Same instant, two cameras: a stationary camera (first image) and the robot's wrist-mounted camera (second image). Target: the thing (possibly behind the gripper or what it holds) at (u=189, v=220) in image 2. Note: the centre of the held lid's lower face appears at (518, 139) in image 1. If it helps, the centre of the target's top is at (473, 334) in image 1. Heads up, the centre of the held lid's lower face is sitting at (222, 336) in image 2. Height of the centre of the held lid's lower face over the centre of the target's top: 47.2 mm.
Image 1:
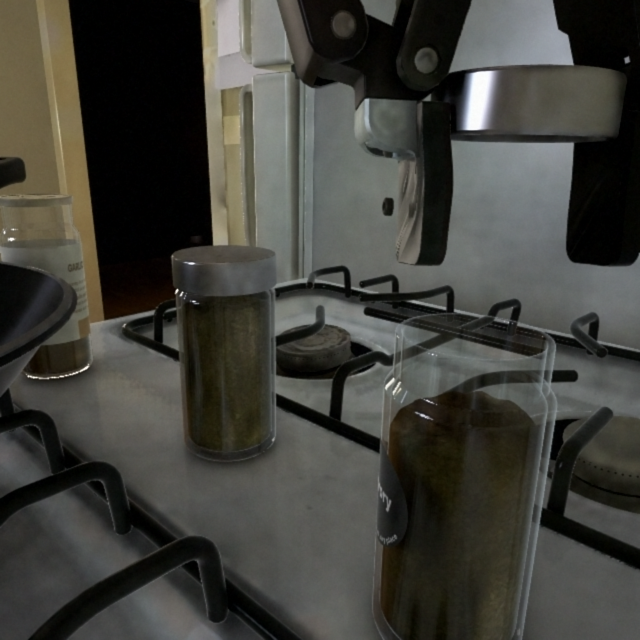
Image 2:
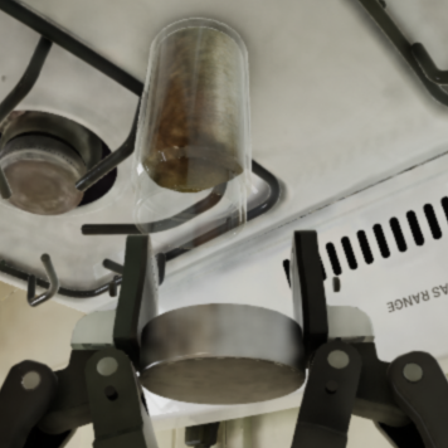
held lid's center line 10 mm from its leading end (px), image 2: (222, 371)
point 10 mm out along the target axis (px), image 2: (188, 245)
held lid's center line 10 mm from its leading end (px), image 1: (522, 96)
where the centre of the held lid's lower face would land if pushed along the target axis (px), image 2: (223, 197)
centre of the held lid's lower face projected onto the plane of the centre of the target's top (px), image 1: (497, 318)
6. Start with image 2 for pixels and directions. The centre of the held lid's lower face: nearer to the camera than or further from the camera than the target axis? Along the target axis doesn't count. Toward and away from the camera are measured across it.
nearer
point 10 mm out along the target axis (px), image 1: (477, 295)
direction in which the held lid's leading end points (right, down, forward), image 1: [-0.02, 0.96, 0.27]
